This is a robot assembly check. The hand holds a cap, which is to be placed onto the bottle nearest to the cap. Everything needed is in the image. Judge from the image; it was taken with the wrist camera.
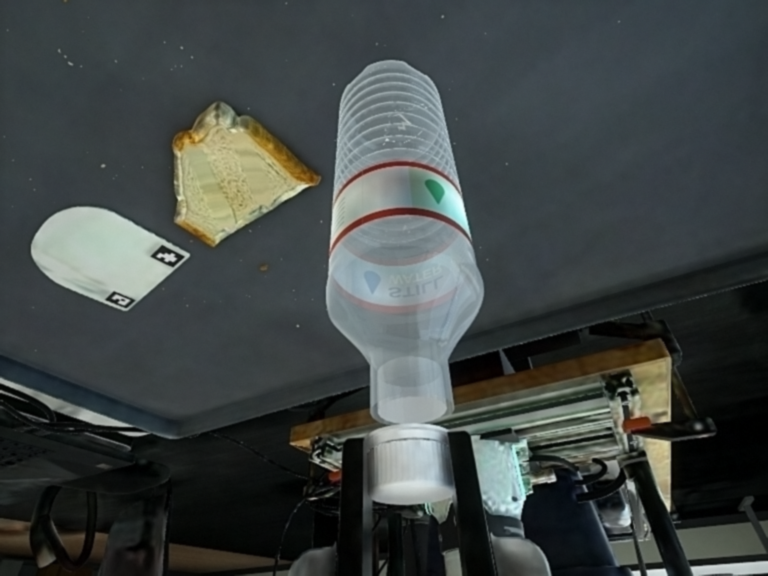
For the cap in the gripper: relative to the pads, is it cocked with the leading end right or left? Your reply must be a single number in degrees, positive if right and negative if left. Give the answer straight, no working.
0
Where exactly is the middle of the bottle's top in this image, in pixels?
[412, 411]
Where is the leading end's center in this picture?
[408, 437]
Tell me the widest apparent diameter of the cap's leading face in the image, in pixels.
89 px
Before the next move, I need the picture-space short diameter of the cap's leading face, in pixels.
30 px
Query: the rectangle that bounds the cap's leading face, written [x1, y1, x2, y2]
[364, 421, 452, 451]
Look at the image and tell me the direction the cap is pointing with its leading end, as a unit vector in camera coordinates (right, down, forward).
[-0.03, -0.79, 0.61]
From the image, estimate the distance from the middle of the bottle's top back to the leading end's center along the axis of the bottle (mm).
8.4 mm
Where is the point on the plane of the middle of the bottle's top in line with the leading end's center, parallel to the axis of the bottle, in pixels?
[406, 411]
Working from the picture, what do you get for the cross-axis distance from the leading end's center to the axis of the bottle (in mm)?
1.8 mm
